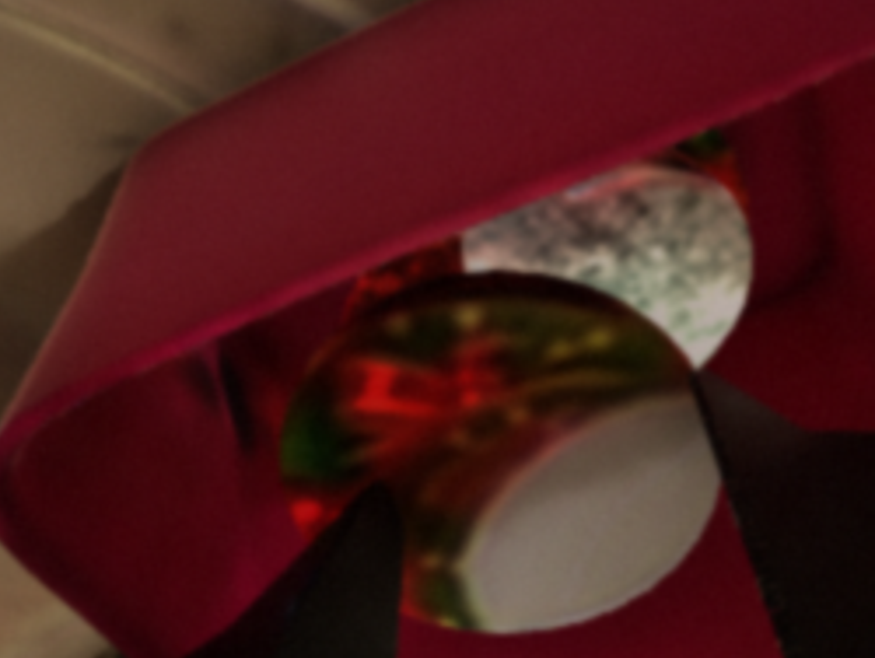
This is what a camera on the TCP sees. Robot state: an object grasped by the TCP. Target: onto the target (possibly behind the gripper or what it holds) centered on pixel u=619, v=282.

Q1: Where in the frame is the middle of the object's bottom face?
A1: (499, 456)
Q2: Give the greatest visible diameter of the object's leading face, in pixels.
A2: 434 px
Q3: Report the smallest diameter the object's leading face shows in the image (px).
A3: 342 px
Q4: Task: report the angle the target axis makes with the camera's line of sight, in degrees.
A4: 42°
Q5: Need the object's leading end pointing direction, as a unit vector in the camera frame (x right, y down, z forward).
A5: [0.02, -0.39, 0.92]
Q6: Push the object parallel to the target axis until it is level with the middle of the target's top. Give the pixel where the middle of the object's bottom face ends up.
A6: (461, 311)
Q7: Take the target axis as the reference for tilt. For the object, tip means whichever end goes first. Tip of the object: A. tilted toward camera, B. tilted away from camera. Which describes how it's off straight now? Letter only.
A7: B
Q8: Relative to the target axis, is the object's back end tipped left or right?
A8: left
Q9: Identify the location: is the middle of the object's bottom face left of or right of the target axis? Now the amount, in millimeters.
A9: left, 23.8 mm
